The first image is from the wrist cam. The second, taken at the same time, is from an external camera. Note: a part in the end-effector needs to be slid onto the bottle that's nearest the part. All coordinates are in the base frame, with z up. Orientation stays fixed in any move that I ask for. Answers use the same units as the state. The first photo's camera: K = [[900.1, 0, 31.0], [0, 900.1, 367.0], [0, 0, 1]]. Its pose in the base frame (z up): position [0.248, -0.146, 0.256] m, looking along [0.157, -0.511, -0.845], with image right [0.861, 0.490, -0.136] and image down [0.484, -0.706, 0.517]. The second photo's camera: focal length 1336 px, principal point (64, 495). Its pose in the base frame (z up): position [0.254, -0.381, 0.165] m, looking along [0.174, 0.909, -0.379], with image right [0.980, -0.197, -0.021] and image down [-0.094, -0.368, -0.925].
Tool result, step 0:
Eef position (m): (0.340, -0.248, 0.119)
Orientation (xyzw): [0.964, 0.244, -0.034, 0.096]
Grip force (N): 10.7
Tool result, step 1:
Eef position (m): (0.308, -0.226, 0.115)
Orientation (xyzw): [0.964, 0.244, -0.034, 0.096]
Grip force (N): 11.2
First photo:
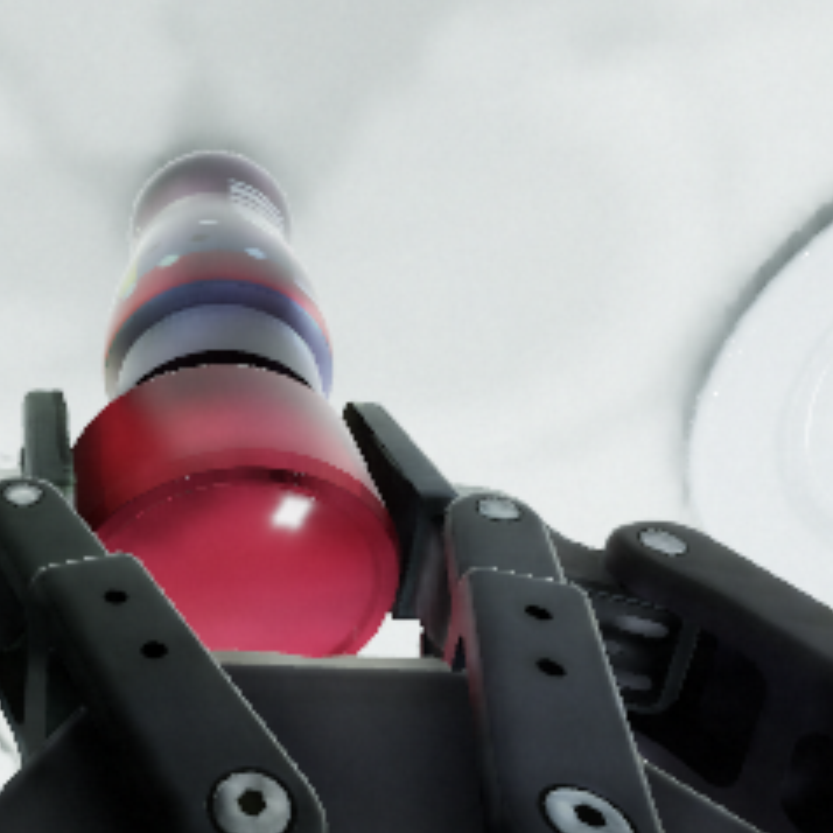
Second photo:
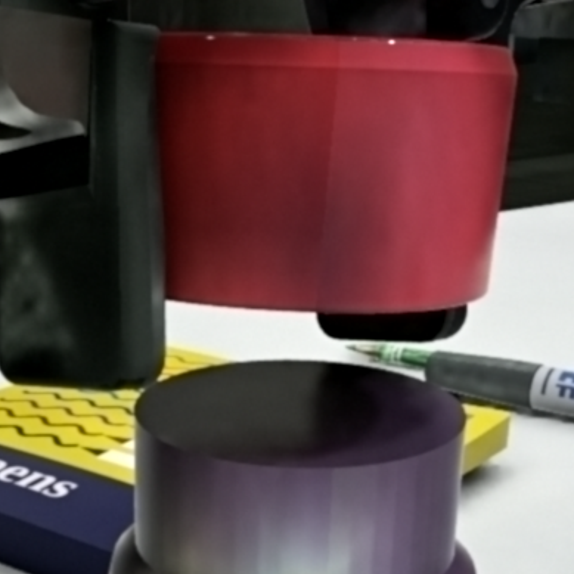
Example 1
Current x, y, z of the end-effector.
(0.308, -0.226, 0.115)
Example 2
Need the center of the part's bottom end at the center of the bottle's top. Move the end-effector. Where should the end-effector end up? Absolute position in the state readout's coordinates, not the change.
(0.312, -0.226, 0.098)
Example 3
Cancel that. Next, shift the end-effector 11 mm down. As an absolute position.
(0.308, -0.226, 0.104)
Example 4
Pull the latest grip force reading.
11.2 N
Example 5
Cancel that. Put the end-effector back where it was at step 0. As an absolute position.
(0.340, -0.248, 0.119)
